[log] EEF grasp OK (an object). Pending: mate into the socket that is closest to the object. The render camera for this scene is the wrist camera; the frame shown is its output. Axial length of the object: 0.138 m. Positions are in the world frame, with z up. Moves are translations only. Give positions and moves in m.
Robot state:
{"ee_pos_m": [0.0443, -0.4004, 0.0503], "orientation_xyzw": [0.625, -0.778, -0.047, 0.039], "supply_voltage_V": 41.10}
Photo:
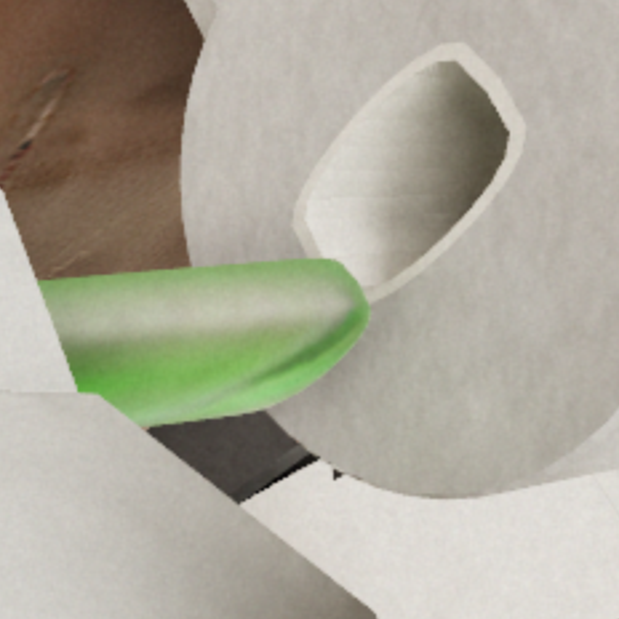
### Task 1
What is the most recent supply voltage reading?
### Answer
41.10 V
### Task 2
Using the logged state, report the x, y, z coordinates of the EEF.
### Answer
[0.0443, -0.4004, 0.0503]
